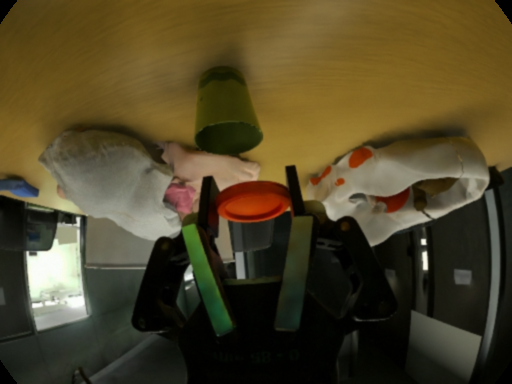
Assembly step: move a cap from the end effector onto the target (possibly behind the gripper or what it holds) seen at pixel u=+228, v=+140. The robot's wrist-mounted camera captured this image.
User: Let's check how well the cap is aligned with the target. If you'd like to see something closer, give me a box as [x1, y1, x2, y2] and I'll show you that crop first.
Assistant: [130, 70, 320, 260]
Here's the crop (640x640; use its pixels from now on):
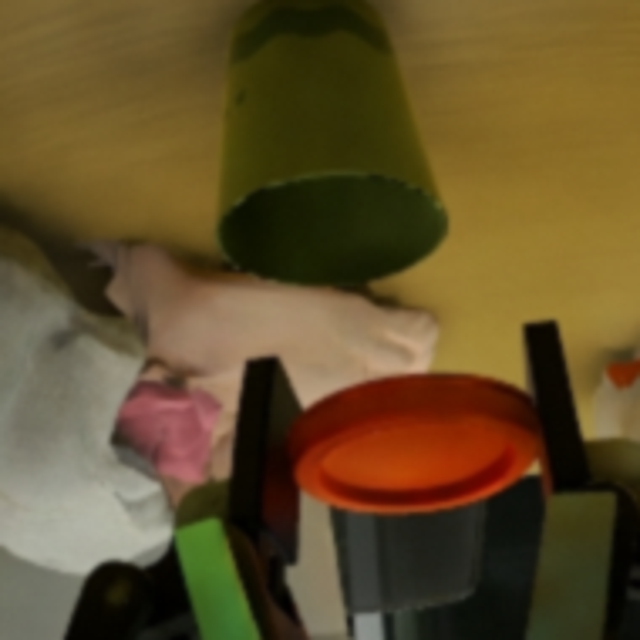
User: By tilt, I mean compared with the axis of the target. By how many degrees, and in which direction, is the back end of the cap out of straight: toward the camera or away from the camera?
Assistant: 14°, toward the camera
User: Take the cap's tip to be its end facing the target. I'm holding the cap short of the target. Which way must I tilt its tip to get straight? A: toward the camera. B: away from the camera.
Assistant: A
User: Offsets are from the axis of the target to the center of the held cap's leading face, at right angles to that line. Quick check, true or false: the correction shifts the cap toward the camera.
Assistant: True
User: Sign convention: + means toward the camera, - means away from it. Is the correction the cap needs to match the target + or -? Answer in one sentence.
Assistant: The correction is +.
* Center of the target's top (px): [331, 238]
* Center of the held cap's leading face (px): [414, 437]
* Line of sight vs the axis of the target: 62°
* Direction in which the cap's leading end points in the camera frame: [-0.10, -0.88, 0.46]
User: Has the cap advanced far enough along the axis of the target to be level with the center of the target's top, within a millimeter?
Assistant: No
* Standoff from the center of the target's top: 35.4 mm
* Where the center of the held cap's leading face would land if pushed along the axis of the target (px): [402, 277]
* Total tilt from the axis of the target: 14°
